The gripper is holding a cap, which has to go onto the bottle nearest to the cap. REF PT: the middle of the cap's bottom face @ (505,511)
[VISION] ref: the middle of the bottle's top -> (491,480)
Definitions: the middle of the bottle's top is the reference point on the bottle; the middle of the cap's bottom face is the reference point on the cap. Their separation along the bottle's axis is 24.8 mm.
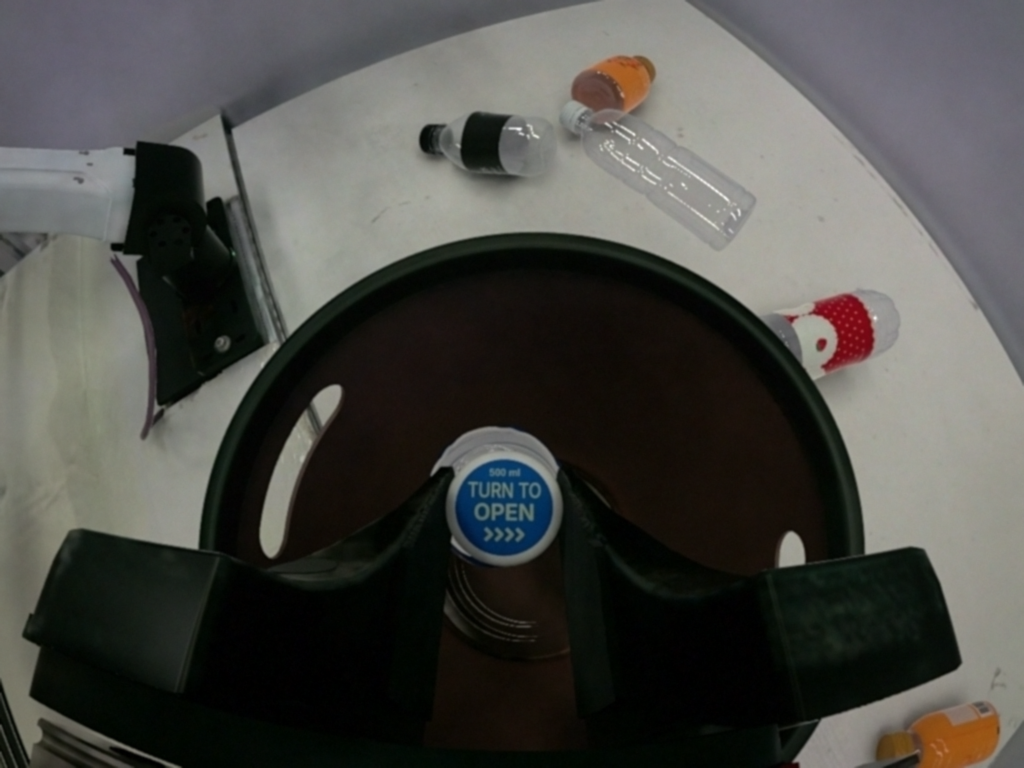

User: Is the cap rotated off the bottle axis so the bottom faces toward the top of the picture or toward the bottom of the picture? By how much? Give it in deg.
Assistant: up, 1 degree
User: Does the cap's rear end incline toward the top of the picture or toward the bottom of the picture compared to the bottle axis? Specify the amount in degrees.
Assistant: down, 1 degree
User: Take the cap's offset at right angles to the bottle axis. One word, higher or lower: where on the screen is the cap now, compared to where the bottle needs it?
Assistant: lower
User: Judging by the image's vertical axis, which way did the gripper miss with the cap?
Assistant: Down
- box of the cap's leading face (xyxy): [450, 457, 560, 565]
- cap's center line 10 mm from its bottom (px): (504,508)
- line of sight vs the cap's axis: 4 degrees
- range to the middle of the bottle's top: 17.0 cm
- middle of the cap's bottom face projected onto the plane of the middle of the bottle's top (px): (507,518)
